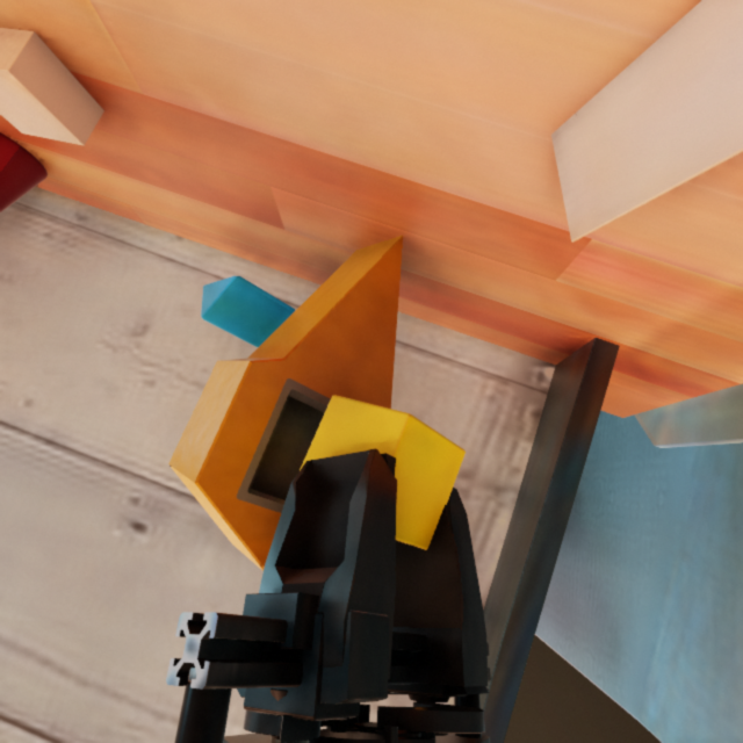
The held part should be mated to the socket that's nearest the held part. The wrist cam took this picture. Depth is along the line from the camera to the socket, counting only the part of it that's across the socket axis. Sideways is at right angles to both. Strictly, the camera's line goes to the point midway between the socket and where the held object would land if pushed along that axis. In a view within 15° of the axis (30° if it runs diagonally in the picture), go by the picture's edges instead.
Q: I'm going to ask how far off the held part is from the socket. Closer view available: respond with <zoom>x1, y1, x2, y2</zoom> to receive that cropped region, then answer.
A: <zoom>160, 300, 440, 580</zoom>
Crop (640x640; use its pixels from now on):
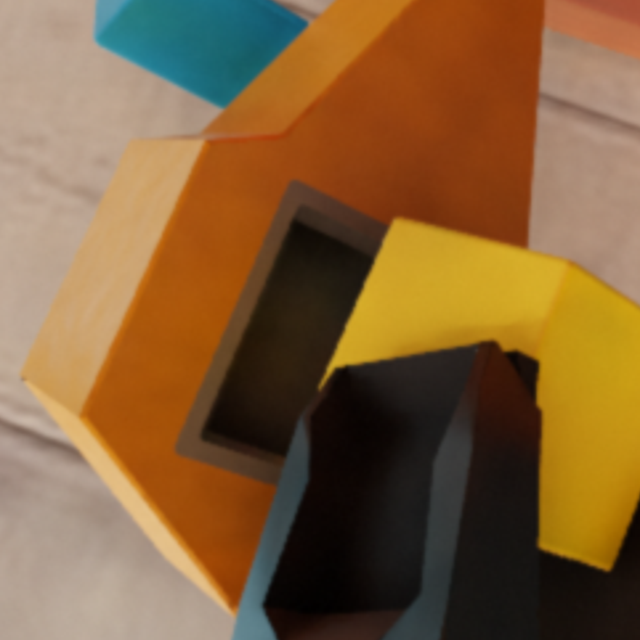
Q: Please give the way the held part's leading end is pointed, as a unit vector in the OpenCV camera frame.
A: [-0.71, -0.13, 0.69]
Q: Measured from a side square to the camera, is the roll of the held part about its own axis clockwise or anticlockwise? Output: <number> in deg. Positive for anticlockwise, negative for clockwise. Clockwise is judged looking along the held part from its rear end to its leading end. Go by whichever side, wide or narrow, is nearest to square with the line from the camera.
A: -3
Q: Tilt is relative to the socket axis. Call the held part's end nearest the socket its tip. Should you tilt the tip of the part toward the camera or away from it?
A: away
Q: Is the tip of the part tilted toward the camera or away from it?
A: toward
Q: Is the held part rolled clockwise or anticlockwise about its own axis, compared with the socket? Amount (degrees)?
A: Clockwise, 1 degree
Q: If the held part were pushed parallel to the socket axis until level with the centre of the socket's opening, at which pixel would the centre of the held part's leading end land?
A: [357, 340]
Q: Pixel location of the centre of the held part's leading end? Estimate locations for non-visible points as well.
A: [421, 359]
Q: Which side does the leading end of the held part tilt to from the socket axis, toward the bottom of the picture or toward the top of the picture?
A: Up
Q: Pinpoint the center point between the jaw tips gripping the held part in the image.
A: [514, 394]
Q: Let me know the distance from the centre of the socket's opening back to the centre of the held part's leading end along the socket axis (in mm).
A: 17.0 mm
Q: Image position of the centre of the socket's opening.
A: [352, 359]
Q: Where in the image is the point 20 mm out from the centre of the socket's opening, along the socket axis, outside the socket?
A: [429, 385]
